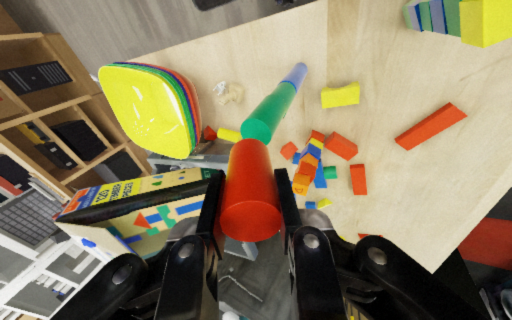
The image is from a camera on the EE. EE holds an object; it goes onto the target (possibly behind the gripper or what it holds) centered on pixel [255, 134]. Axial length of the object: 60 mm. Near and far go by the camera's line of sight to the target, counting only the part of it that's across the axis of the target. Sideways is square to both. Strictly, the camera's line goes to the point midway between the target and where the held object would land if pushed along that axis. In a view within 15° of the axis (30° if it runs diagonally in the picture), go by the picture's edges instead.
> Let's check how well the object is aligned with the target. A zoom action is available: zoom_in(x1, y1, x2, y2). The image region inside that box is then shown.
zoom_in(170, 90, 350, 270)
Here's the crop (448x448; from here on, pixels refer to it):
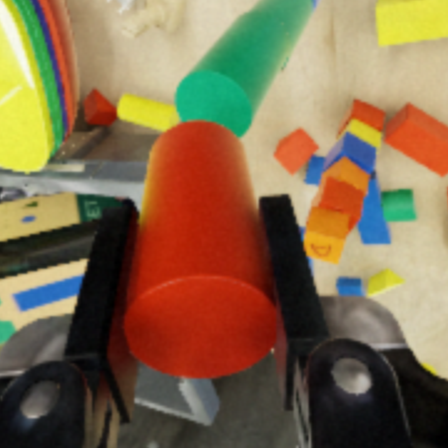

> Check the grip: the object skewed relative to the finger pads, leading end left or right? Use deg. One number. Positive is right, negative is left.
0

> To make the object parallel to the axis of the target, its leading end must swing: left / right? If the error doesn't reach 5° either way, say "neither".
Right

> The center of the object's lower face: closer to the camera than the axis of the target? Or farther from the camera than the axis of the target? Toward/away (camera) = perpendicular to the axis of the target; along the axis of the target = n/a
Closer

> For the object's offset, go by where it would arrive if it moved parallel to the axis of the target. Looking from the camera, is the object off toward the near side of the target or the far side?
Near side

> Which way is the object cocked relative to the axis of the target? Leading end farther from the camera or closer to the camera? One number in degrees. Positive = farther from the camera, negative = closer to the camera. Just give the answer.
18

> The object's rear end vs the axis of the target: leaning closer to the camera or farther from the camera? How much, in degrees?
18° closer
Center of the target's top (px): (211, 110)
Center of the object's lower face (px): (198, 163)
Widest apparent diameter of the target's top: 84 px
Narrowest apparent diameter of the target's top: 66 px
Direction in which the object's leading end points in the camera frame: [-0.04, -0.55, 0.84]
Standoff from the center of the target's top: 29.5 mm
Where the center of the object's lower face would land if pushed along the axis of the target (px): (229, 113)
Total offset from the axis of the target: 6.7 mm
